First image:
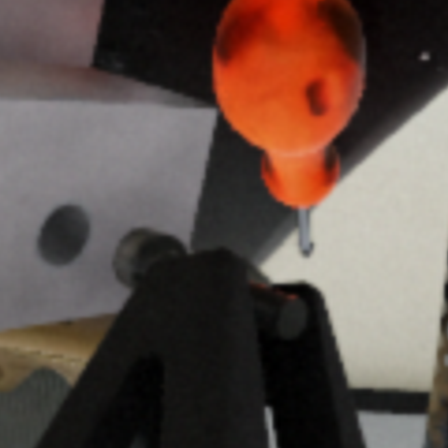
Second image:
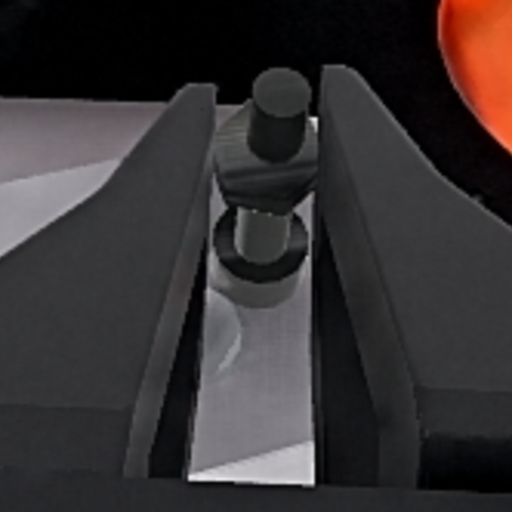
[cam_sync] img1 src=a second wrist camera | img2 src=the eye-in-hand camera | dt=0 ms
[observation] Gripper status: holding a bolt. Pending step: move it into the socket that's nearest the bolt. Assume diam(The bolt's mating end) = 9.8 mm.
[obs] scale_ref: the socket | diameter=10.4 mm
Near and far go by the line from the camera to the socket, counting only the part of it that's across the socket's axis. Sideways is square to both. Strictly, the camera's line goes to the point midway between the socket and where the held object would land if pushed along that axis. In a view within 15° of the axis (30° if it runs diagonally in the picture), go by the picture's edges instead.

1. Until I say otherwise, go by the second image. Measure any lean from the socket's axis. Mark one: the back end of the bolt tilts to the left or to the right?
left

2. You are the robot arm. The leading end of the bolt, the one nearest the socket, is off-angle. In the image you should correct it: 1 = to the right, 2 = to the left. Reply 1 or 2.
2

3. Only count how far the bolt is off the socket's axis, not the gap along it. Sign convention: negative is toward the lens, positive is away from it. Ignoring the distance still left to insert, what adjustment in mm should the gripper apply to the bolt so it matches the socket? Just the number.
-3.2

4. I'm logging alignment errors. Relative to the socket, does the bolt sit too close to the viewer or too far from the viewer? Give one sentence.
It sits too far from the viewer.

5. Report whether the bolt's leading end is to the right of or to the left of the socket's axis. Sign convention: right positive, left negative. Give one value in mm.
2.6

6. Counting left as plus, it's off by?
-2.6 mm
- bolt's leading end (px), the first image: (137, 257)
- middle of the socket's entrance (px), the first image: (64, 235)
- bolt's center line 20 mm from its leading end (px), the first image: (225, 292)
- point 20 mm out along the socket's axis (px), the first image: (155, 280)
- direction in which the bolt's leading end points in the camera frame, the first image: [-0.62, -0.26, 0.74]
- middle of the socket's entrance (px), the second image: (194, 329)
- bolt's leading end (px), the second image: (256, 269)
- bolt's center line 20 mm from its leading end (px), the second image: (270, 166)
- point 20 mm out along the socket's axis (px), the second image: (240, 246)
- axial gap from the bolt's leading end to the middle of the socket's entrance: 12.0 mm
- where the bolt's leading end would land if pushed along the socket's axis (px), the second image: (228, 318)
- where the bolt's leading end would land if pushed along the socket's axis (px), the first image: (84, 232)

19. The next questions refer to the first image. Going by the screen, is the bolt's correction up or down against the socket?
The correction is down on the screen.
